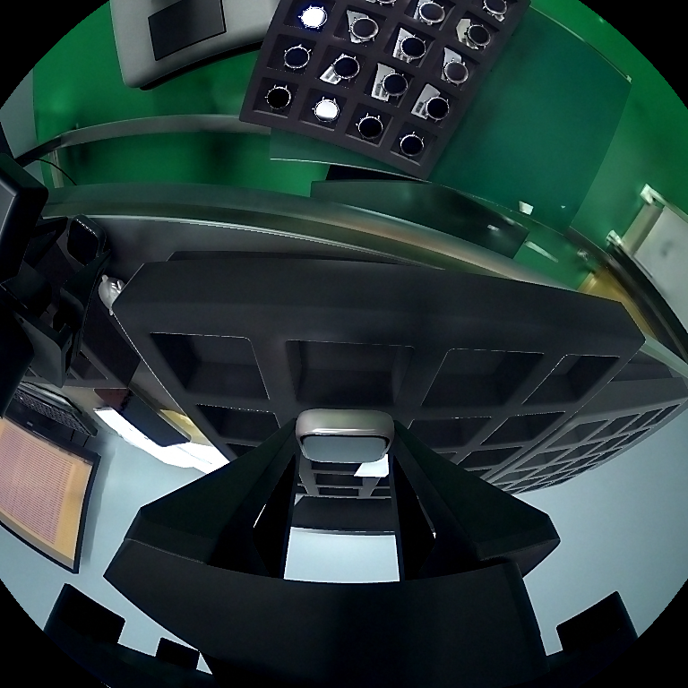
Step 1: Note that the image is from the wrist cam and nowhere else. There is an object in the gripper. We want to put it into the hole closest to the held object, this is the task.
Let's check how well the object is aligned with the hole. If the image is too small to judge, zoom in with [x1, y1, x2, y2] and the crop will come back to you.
[210, 270, 480, 540]
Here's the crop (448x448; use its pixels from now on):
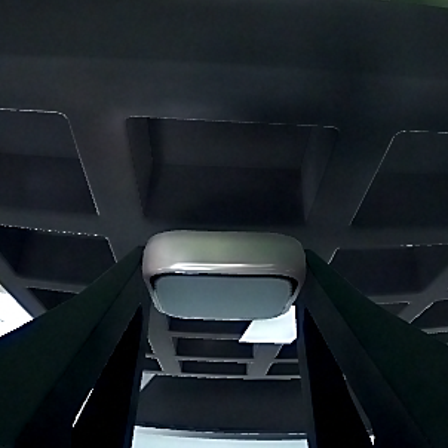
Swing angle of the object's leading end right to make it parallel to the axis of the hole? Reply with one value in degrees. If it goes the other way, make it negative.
1
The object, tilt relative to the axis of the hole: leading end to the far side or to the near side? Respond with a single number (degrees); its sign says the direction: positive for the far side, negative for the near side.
-3
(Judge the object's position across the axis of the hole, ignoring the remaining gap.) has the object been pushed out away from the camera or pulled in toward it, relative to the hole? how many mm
pulled in toward the camera, 15 mm
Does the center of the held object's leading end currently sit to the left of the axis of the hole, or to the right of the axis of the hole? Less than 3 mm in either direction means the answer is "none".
none
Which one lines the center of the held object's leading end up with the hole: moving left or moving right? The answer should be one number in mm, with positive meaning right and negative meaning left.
1
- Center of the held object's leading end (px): (223, 258)
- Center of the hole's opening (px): (228, 182)
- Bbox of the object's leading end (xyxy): [149, 223, 300, 283]
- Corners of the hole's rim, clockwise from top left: (122, 116), (343, 128), (305, 228), (142, 221)
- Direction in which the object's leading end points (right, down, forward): [0.02, -0.79, 0.61]
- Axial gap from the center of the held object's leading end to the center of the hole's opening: 33 mm
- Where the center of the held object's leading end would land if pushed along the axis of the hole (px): (227, 154)
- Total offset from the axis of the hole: 15 mm
